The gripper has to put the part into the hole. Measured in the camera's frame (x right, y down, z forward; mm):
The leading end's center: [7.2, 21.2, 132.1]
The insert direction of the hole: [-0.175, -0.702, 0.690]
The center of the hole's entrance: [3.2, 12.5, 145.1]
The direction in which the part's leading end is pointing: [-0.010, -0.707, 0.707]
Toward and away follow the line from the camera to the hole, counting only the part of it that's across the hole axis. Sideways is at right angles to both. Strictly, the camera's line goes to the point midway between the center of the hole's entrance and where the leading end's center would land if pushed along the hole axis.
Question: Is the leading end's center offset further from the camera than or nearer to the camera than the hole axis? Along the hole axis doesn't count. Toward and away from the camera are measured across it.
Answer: Nearer
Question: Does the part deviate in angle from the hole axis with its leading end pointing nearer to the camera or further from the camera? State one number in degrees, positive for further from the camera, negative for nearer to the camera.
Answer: 2.2
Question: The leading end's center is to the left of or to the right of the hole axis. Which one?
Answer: Right
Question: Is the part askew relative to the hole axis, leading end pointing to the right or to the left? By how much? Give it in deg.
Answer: 9.2° right
